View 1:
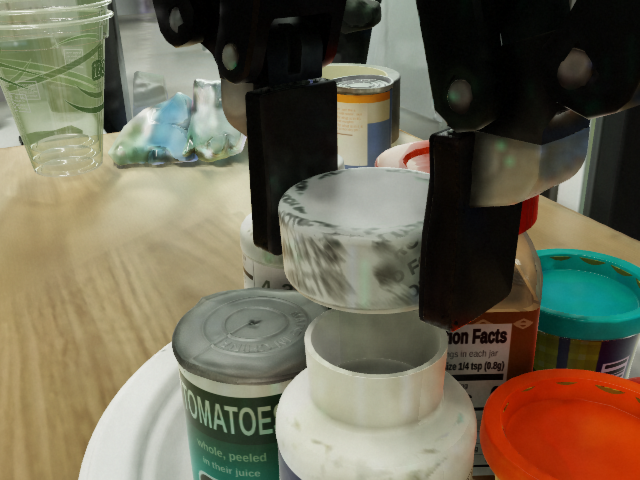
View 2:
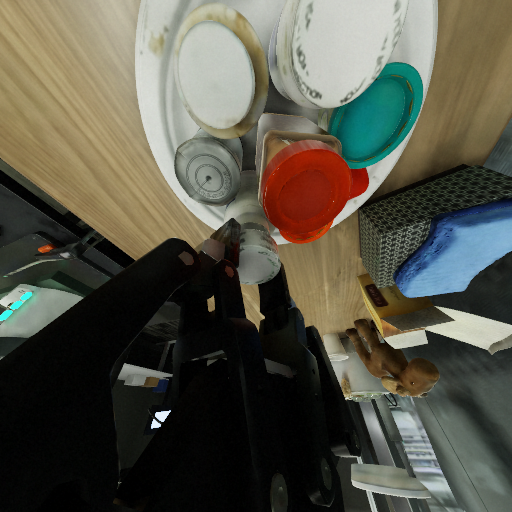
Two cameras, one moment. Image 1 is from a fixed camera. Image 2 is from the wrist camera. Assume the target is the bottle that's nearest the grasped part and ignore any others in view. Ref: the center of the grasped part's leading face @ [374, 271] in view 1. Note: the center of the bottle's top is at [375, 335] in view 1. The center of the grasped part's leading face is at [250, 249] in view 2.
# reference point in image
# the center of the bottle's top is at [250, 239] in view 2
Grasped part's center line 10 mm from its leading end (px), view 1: [374, 228]
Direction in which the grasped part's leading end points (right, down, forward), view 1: [0.04, 0.90, 0.43]
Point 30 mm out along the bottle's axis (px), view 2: [250, 268]
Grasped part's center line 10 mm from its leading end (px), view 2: [250, 259]
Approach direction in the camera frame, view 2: [-0.02, -0.72, 0.69]
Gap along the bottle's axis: 14.4 mm
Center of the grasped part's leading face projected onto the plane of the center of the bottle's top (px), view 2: [250, 236]
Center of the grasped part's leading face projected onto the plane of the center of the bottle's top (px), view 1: [374, 329]
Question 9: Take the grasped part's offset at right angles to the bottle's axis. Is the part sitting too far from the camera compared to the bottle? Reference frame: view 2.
No
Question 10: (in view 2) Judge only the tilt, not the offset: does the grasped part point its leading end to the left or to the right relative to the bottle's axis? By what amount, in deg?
1° right
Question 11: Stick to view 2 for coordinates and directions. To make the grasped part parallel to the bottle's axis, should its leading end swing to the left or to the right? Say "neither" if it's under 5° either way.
neither
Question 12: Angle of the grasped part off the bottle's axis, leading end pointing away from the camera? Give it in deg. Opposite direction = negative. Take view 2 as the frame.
-1
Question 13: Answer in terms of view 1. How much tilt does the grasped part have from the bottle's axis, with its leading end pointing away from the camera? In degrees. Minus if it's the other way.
1
